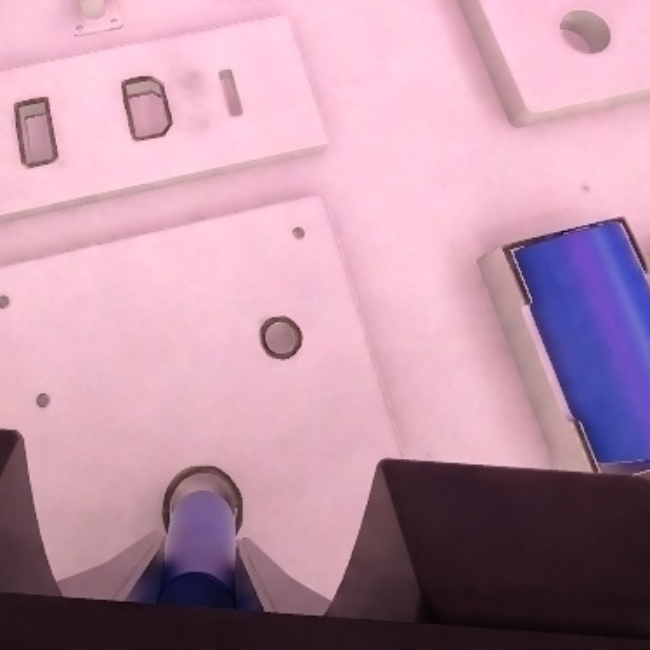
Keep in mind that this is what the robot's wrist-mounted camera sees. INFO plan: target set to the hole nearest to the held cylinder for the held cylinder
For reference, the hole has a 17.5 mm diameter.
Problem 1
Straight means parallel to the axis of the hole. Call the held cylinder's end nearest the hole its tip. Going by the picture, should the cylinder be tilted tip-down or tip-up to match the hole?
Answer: tip-down
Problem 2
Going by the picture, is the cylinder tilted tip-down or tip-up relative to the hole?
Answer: tip-up
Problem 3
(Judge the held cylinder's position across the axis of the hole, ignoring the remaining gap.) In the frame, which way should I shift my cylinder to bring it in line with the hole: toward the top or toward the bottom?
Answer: top
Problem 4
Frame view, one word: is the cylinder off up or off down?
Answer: down
